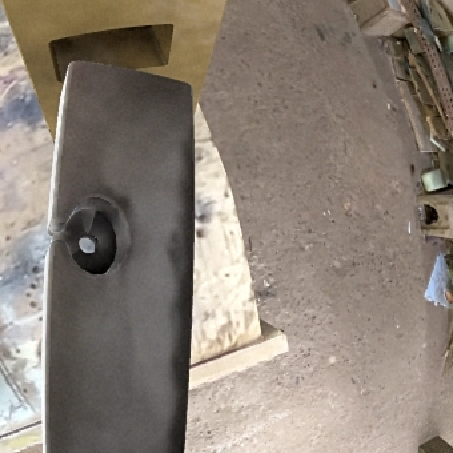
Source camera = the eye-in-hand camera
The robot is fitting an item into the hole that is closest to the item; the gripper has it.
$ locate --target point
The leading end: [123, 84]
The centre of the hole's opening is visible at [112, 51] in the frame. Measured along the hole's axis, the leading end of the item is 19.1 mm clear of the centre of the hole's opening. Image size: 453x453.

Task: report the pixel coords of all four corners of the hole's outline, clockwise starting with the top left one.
[46, 41], [174, 23], [168, 65], [57, 83]
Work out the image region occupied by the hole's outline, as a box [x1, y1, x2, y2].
[46, 23, 174, 83]
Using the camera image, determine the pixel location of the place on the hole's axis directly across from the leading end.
[123, 84]
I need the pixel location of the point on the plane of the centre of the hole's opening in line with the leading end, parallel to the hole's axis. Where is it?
[112, 51]
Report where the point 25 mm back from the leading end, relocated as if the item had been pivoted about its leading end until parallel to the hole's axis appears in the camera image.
[140, 137]
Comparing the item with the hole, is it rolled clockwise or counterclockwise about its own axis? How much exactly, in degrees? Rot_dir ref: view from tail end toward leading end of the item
16 degrees clockwise
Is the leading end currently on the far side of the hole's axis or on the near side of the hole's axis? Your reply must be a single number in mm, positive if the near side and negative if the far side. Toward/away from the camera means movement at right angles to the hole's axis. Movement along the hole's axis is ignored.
0
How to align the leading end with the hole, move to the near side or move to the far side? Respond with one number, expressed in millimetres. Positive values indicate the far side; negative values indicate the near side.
0
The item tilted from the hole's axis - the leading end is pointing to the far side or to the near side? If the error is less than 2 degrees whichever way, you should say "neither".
neither
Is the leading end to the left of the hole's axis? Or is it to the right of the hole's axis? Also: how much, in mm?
0 mm
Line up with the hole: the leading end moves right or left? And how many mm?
0 mm
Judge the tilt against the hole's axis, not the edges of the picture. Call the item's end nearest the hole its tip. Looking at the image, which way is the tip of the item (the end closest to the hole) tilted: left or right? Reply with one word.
right
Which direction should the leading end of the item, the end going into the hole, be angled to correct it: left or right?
left
